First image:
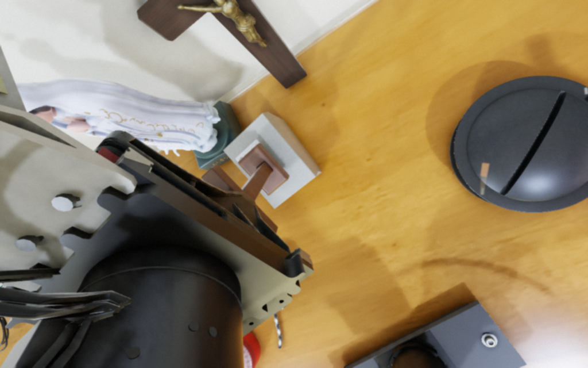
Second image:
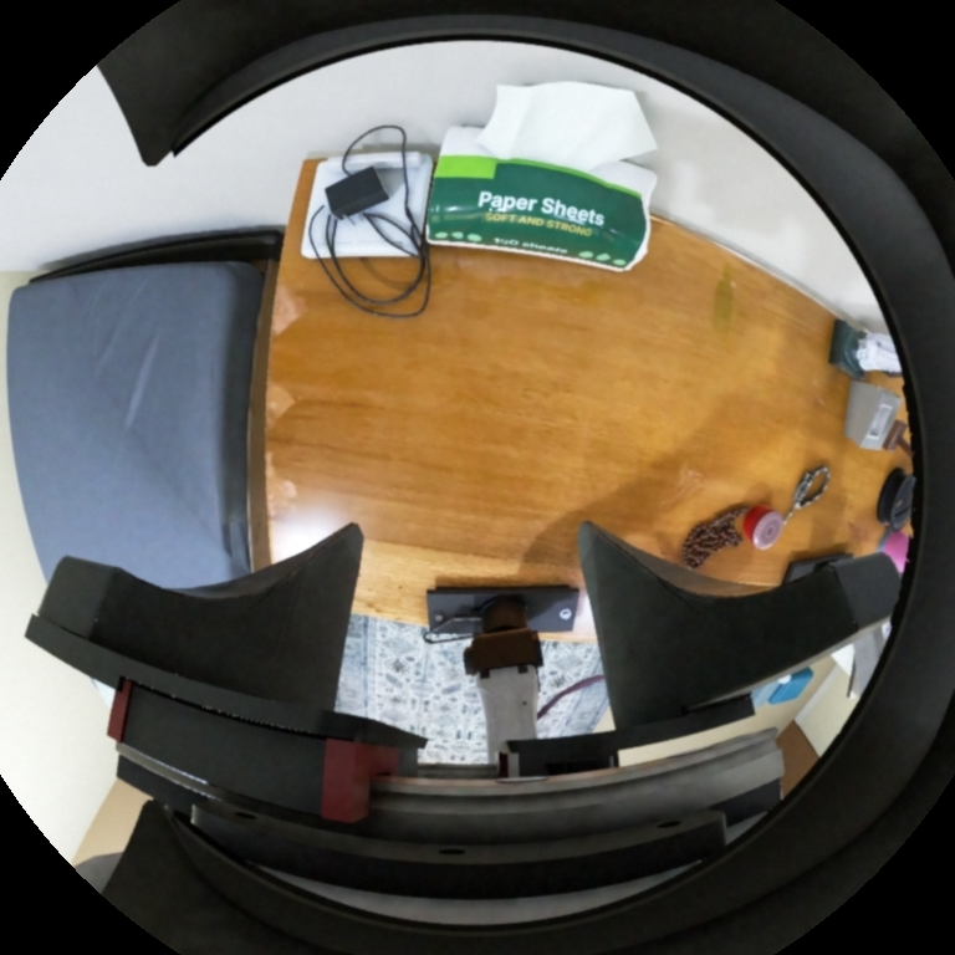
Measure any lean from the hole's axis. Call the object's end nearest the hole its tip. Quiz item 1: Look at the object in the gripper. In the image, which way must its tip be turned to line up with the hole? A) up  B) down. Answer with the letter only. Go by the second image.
B
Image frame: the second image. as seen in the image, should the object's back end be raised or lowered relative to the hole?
it should be raised.
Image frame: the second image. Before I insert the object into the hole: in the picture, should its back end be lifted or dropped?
Lifted
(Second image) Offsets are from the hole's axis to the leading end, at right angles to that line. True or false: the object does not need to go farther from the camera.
True
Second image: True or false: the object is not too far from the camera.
False
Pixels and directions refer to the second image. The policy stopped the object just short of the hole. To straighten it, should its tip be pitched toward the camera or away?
Its tip should be pitched away from the camera.
